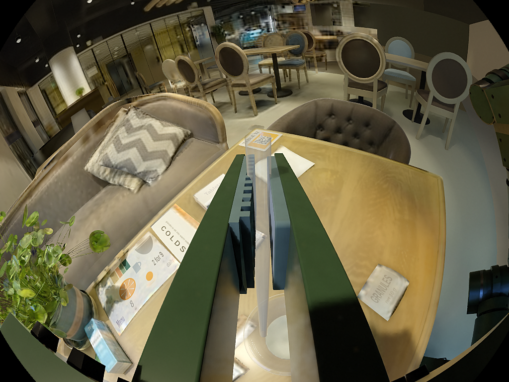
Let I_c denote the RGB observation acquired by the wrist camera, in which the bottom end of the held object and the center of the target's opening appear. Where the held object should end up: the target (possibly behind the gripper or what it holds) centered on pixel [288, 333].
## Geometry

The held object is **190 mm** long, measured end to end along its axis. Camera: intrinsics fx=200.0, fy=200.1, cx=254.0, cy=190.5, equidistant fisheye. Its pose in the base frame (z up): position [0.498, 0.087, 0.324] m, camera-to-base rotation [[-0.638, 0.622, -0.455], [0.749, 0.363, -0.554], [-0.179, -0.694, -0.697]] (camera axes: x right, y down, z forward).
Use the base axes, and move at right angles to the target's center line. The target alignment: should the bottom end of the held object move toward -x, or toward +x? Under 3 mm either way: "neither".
-x
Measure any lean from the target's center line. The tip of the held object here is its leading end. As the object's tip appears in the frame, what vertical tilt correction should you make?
Tip tilted up
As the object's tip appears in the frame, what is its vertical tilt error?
Tip tilted down
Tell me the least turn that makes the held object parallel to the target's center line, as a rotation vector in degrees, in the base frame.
[-1, 13, 0]
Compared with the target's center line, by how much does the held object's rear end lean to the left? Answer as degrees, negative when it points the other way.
-8
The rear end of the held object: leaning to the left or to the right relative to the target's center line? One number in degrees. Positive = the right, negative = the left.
8
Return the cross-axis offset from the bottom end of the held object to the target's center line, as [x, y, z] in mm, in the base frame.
[-15.0, 18.7, 0.0]
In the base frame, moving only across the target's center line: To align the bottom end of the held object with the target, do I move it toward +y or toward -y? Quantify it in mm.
+y, 18.7 mm
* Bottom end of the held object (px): (263, 334)
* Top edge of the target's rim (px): (286, 303)
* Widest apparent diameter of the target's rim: 66 px
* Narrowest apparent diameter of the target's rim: 60 px
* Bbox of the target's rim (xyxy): [255, 303, 320, 363]
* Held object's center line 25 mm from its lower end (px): (263, 327)
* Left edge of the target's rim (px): (255, 335)
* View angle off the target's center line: 4 degrees
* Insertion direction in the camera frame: [0.18, 0.69, 0.70]
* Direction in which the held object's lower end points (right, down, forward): [0.04, 0.82, 0.57]
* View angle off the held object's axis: 14 degrees
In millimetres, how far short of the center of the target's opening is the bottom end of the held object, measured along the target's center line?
Hard to tell when looking along the axis: about 0 to 19 mm. A look from the side would help.
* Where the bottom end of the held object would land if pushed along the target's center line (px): (263, 334)
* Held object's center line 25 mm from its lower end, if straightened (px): (259, 332)
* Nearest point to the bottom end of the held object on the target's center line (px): (288, 333)
